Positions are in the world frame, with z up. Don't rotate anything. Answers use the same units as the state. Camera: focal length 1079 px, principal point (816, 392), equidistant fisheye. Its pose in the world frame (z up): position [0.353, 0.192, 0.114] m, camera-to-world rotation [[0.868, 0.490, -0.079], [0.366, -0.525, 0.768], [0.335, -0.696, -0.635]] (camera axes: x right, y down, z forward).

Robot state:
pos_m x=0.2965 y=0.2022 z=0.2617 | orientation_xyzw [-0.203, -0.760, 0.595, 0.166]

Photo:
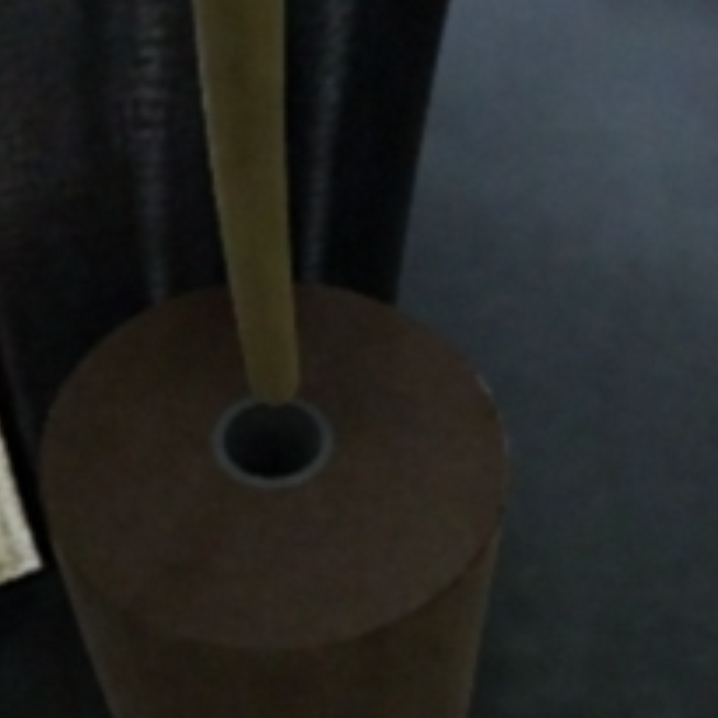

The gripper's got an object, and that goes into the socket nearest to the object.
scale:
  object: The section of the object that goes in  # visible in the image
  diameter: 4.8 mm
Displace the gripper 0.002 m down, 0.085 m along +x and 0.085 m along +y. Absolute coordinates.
x=0.3815 y=0.2872 z=0.2597
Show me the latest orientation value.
[-0.203, -0.760, 0.595, 0.166]
